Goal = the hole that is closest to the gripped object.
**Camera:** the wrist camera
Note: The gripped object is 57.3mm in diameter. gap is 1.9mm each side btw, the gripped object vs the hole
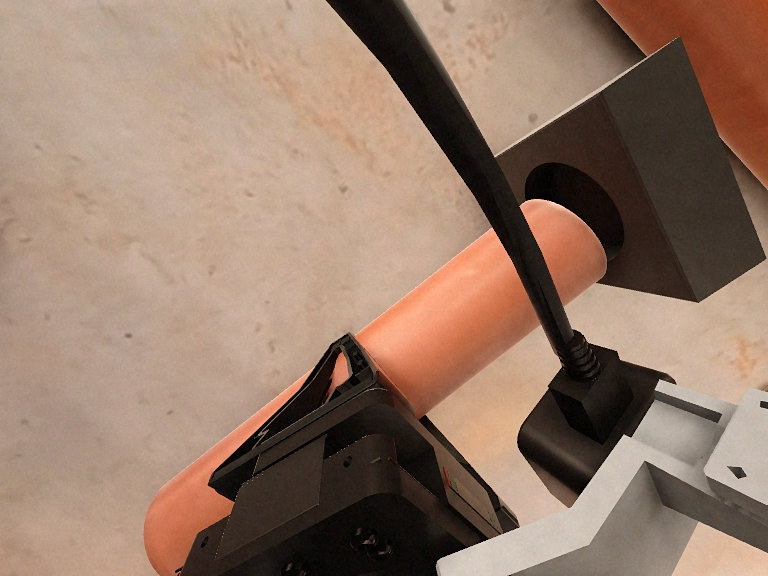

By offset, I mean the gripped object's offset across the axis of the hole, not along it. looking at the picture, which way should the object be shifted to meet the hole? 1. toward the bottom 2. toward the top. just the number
2

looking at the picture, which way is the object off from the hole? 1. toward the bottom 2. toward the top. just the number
1

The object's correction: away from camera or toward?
Toward the camera.

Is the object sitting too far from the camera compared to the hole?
Yes

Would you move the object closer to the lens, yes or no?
Yes

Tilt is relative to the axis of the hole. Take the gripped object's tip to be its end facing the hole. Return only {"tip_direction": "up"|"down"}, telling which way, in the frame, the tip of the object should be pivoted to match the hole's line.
{"tip_direction": "down"}

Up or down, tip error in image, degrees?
Up 4°

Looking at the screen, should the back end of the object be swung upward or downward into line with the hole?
upward
